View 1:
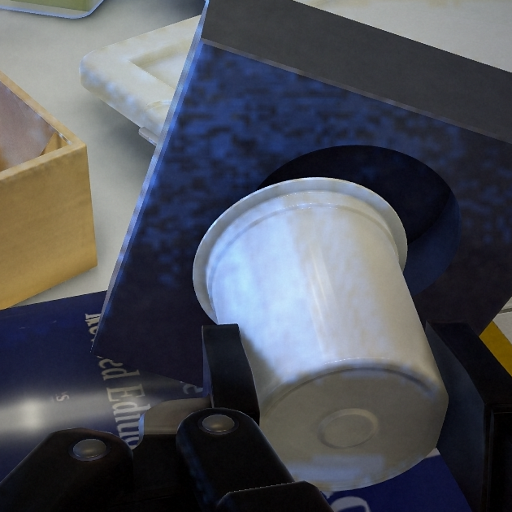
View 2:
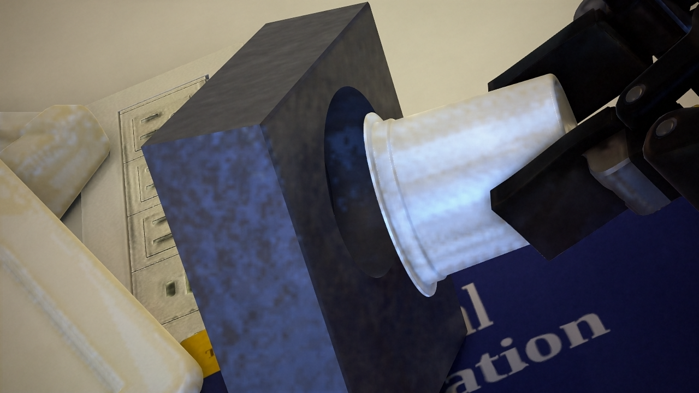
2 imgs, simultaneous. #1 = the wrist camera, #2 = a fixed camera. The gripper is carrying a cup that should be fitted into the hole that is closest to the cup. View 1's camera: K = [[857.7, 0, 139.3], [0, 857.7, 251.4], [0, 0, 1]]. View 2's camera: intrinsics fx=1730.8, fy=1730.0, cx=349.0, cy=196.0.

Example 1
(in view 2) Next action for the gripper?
Tilt the cup's tail end 8° down in the image and 8° towards the camera, pivoting on its leading end. Shift the cup 7 mm up in the image and 8 mm away from the camera. Then guide it straight in.
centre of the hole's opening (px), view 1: (348,235)
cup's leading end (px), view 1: (299,266)
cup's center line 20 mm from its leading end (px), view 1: (317,329)
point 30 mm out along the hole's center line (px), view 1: (351,328)
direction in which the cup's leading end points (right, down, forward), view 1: [-0.04, -0.63, 0.77]
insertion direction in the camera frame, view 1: [0.16, -0.65, 0.74]
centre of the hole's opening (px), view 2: (363,181)
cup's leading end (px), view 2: (399,204)
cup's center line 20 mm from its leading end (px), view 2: (474,180)
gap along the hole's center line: 12 mm
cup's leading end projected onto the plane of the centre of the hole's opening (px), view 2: (356,211)
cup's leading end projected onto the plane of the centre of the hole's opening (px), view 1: (300,233)
